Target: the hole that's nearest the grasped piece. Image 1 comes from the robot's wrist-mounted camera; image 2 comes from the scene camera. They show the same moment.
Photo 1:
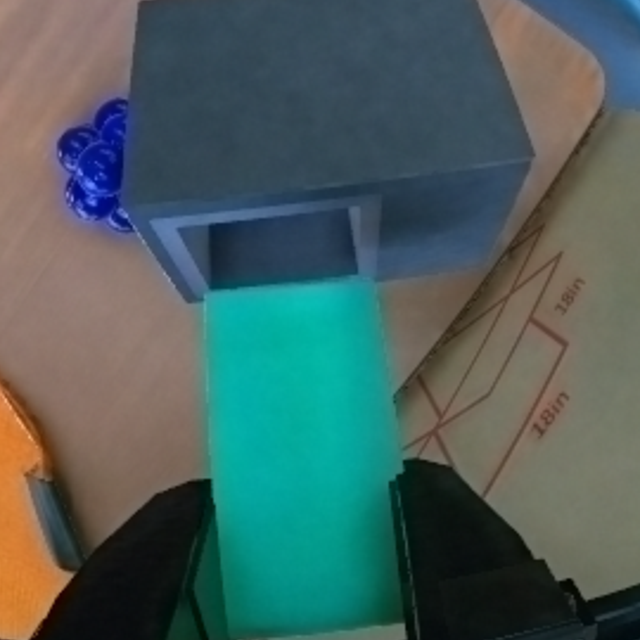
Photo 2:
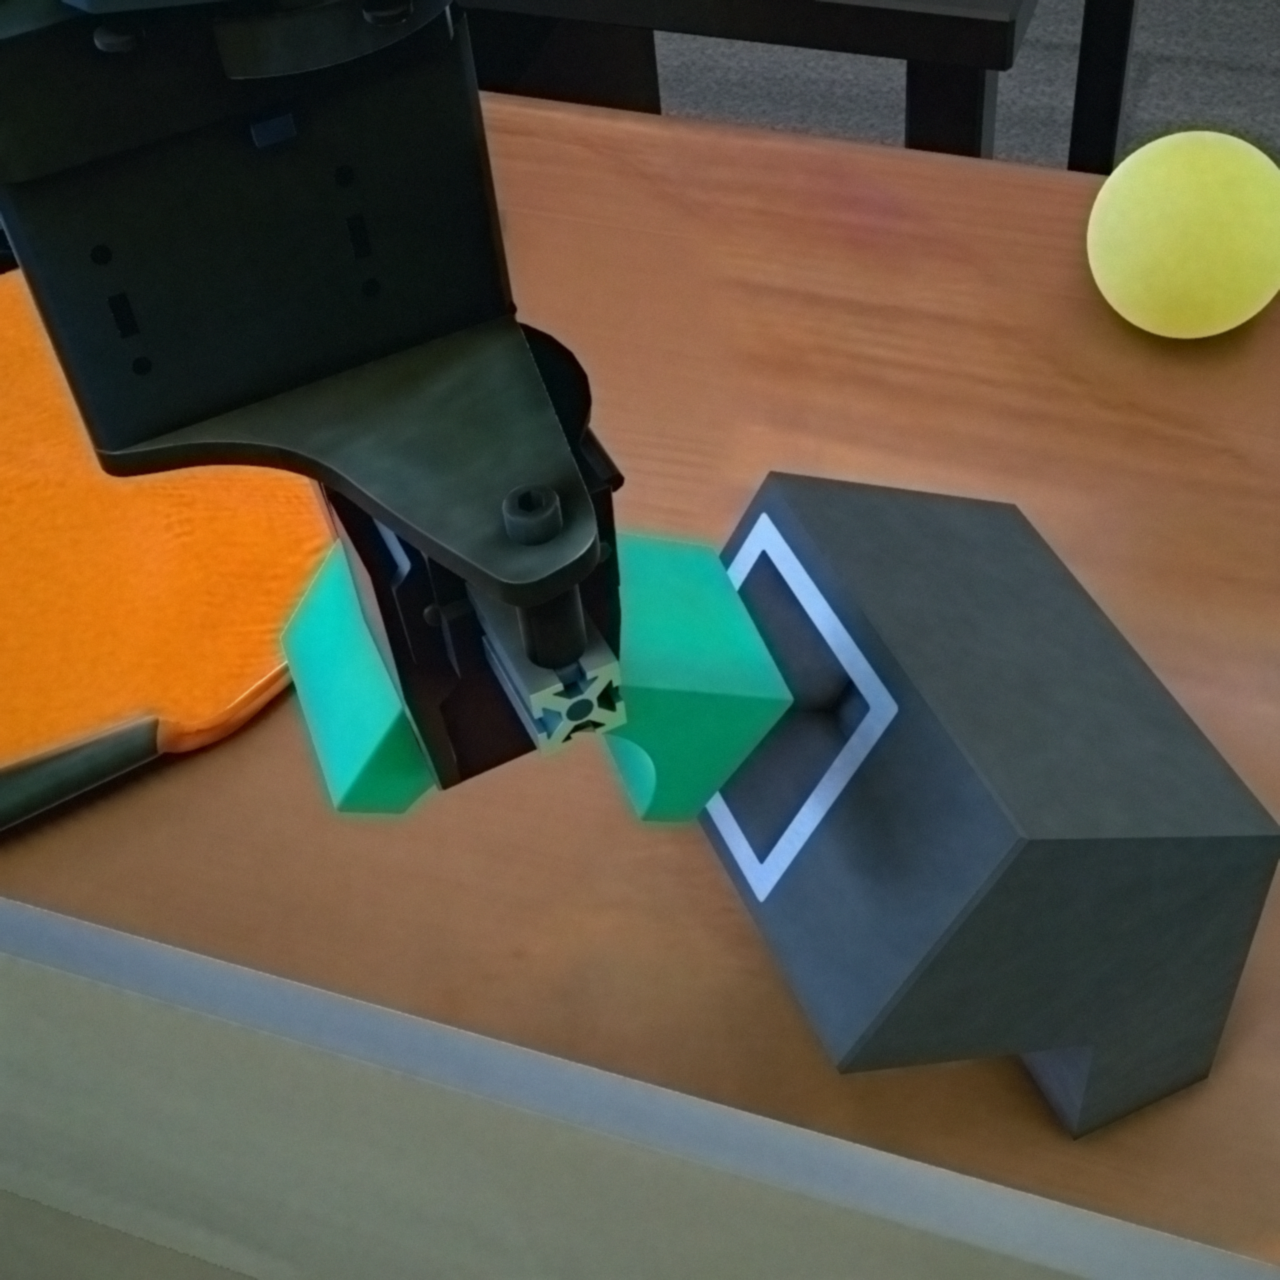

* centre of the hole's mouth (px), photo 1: x=276, y=254
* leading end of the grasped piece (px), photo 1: x=289, y=314
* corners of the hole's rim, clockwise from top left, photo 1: x=175, y=227, x=359, y=206, x=358, y=274, x=210, y=290
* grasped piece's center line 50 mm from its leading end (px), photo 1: x=315, y=571
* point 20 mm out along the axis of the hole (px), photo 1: x=283, y=342
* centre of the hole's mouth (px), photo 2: x=762, y=705
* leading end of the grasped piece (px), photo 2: x=703, y=684
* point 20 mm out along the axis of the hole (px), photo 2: x=659, y=701
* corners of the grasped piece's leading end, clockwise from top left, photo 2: x=716, y=545, x=797, y=699, x=691, y=824, x=620, y=671
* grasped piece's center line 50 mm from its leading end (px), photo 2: x=415, y=658
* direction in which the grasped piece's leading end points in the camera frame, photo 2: [0.79, 0.08, 0.61]
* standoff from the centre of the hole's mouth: 16.0 mm
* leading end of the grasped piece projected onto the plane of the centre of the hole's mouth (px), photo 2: x=785, y=688
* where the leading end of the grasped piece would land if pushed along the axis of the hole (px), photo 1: x=283, y=241

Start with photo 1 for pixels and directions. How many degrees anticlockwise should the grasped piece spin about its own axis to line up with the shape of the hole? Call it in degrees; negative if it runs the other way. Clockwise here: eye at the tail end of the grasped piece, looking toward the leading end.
5.2

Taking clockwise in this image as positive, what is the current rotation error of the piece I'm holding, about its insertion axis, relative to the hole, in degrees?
+5.2°

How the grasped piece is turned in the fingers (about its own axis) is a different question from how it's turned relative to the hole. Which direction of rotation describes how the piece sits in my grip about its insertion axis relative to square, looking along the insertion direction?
Clockwise

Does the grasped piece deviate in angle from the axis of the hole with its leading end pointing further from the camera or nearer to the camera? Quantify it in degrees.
further, 2.9°

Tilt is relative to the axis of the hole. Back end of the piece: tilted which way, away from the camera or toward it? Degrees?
Toward the camera, 2.9°

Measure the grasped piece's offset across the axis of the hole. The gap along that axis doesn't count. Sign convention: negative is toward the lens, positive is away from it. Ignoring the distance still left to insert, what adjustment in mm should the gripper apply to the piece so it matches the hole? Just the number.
6.0

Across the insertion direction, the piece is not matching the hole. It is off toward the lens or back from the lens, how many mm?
Toward the lens, 6.0 mm.

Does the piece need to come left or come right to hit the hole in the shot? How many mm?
Left, 1.7 mm

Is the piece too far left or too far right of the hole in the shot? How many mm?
Right, 1.7 mm
